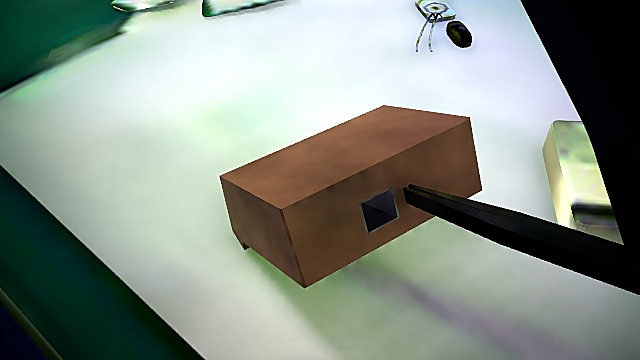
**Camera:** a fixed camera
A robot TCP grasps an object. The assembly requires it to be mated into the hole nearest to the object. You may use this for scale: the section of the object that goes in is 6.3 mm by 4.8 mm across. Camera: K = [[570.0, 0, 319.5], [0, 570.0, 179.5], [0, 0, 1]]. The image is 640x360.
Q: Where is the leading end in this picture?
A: (408, 193)
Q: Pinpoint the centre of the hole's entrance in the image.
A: (379, 210)
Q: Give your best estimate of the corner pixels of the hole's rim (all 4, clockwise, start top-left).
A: (360, 204), (391, 188), (397, 217), (368, 232)
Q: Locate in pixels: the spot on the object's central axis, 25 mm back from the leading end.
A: (471, 215)
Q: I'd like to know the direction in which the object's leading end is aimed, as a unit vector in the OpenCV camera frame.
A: [-0.50, -0.20, 0.84]
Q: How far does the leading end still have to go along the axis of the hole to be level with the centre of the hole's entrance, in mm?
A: 1.6 mm
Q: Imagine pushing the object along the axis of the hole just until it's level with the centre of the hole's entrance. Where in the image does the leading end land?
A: (404, 192)
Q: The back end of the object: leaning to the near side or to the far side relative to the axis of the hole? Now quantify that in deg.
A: 1 deg to the far side
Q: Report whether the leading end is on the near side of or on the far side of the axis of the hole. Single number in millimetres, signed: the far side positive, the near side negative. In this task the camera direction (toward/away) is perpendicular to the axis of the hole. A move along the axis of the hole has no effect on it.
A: 6.1
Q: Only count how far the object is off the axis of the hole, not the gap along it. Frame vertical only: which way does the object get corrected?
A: Toward the bottom
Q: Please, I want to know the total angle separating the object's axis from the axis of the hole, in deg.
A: 1
